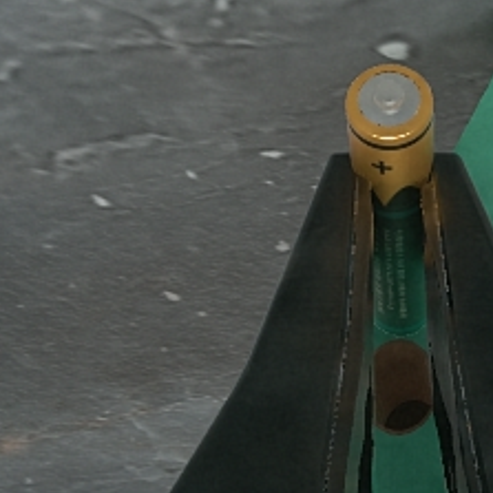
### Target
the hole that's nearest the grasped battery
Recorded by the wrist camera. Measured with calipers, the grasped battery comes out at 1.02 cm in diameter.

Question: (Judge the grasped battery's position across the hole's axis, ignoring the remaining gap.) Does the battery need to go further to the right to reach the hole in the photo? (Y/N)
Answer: N

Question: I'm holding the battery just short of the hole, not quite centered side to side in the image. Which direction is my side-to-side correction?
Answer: Leftward.

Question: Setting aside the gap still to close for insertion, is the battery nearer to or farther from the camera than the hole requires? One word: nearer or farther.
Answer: farther

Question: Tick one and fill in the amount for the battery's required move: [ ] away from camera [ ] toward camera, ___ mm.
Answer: Toward camera, 3.4 mm

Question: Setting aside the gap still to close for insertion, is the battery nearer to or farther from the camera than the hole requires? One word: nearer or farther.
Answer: farther

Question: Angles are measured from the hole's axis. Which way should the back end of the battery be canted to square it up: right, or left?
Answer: It should be canted left.

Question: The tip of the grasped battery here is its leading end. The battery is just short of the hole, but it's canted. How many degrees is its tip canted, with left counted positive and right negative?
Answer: +5.4°

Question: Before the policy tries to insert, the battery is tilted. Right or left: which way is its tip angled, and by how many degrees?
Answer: Left, 5.4 degrees
